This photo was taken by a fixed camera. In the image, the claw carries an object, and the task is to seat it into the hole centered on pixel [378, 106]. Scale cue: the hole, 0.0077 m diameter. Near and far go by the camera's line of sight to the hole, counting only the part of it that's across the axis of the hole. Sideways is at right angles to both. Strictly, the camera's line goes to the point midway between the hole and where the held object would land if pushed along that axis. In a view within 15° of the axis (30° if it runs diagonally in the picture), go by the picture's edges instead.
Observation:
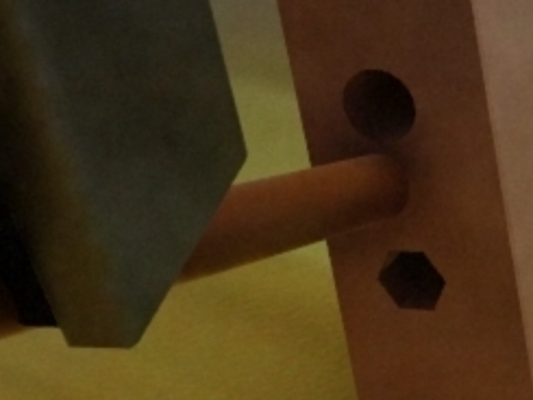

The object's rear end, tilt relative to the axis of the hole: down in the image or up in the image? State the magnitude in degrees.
up, 12°
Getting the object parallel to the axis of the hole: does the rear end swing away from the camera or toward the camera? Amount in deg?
away, 16°
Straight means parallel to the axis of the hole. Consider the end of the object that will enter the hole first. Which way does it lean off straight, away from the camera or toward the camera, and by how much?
Away from the camera, 16°
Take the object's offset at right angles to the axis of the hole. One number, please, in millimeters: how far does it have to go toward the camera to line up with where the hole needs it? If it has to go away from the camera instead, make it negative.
+5 mm
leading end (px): [381, 187]
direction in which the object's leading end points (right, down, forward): [0.42, -0.09, 0.90]
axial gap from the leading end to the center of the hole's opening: 2 mm
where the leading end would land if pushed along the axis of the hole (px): [387, 180]
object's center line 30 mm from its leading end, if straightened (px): [235, 337]
